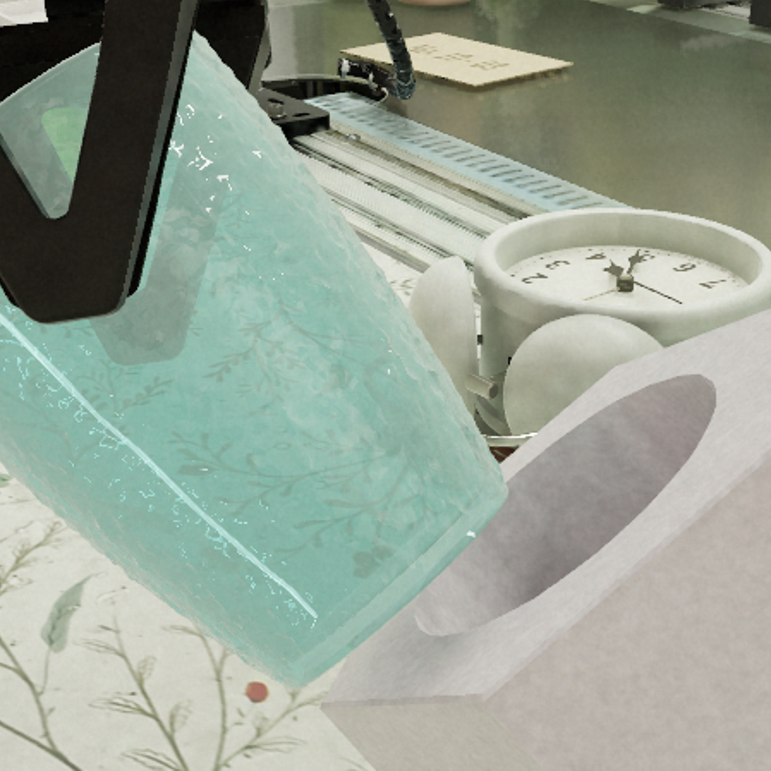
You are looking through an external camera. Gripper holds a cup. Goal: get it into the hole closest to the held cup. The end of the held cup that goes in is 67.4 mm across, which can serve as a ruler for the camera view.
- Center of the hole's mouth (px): (561, 498)
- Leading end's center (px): (403, 590)
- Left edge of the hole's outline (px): (416, 625)
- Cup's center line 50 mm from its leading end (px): (216, 380)
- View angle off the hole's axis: 73°
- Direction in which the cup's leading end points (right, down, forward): [0.67, 0.75, 0.00]
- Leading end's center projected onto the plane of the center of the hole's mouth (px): (430, 621)
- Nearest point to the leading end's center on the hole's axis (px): (536, 467)

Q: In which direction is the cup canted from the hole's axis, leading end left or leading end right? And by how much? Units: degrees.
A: Right, 1°

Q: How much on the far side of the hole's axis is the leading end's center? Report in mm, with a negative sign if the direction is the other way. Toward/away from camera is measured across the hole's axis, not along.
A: -4

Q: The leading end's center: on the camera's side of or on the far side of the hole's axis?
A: Camera's side

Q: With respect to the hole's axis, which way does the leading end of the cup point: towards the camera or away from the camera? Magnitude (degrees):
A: Towards, 10°

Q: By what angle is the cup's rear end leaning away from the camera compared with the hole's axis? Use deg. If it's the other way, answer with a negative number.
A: 10

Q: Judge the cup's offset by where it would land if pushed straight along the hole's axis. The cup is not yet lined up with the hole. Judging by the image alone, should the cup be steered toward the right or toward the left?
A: Toward the right

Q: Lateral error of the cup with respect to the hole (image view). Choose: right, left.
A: Left
